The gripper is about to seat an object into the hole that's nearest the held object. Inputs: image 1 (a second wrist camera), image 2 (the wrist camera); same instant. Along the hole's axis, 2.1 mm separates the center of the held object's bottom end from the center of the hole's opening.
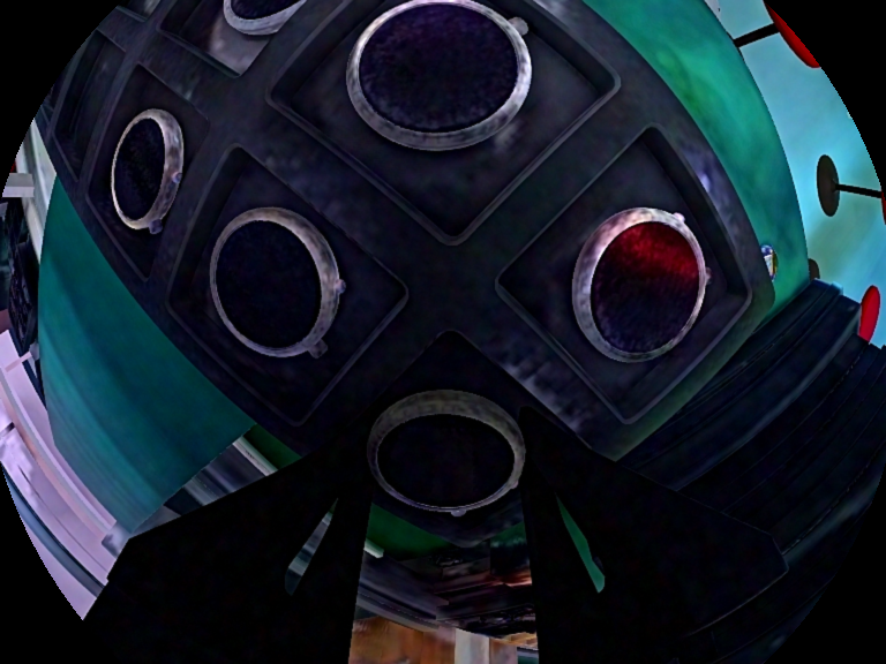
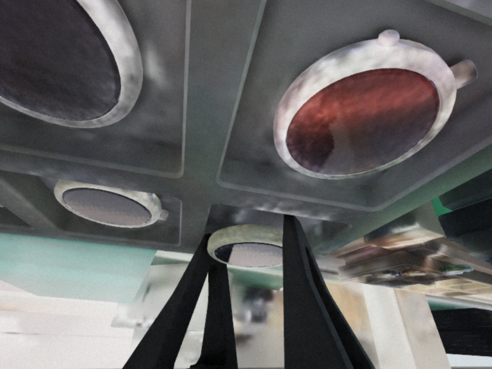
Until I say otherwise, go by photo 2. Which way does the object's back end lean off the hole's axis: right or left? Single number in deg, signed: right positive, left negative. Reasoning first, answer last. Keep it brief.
Leading end at [252, 240]
10 mm back along its center line: [252, 259]
If it were straight, that would be at [252, 260]
The difference has a component of 0.2 px right
At about 2.03 px/mm, that's 0.2 / 2.03 = 0.1 mm
Its back end leans asin(0.1 / 10) = 1° that way, so its leading end points left
=> 1
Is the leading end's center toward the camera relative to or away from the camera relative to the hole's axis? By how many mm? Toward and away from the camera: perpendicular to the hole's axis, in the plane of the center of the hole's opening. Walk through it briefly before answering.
Photo 2: leading end at [252, 240], hole at [264, 239]
Photo 1: leading end at [446, 449], hole at [459, 458]
Let g be the gap along the axis, d the offset away from photo 2's camera, and s the offset to the right in photo 2
s ≈ -6.3 mm
In photo 2 it looks 0.7 mm out along the axis: 0.94 g + 0.35 d + 0.01 s = 0.7
In photo 1 it looks -4.1 mm across the axis (right is positive): -0.44 d + 0.9 s = -4.1
Solving: g = 2.1 mm, d = -3.6 mm
=> 3.6 mm toward
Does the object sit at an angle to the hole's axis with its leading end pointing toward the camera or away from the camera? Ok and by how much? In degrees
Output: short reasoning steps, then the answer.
If it were straight, the object would be seen about 70° from end-on
It's seen about 69° from end-on
Its back end leans 70 - 69 = 1° toward the camera, so its leading end points away from the camera
=> 1 degree away
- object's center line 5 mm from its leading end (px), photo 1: [445, 461]
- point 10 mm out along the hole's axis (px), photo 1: [459, 481]
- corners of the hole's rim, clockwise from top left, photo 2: [210, 202], [355, 225], [296, 260], [198, 249]
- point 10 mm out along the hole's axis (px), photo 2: [264, 258]
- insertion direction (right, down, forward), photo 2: [0.04, -0.83, 0.56]
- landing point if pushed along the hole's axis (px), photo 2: [252, 236]
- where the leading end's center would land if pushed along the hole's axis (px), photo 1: [446, 444]
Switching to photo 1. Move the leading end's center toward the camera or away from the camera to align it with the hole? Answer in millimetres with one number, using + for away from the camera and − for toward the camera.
5.6
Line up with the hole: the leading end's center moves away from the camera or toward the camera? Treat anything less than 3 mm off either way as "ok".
away
